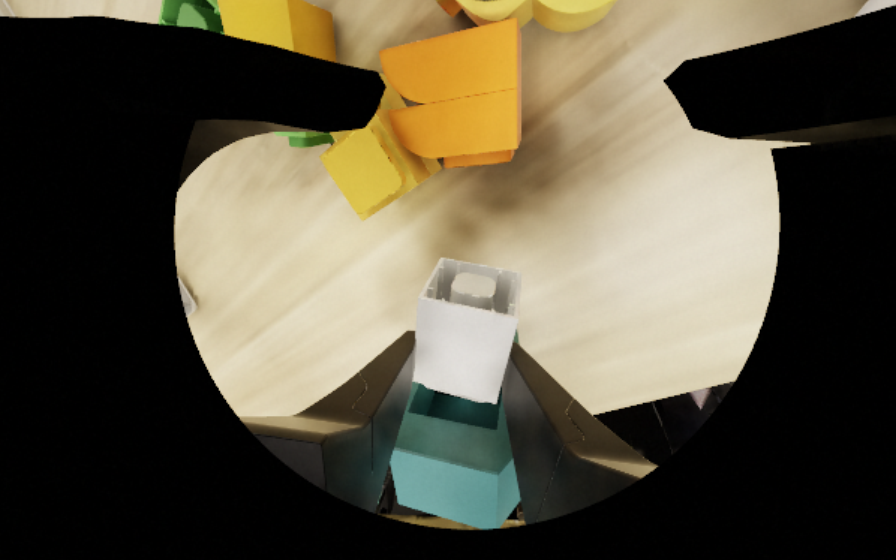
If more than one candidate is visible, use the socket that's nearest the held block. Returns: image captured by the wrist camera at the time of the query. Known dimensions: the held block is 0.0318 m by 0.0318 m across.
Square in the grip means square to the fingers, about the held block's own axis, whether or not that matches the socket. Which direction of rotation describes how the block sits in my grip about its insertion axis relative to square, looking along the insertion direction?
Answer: Clockwise
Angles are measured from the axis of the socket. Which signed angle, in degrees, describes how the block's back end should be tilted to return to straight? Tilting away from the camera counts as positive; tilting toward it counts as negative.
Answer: +3°
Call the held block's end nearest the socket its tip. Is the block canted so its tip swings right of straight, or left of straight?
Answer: Left
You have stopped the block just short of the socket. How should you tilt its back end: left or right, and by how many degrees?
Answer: Left, 8°
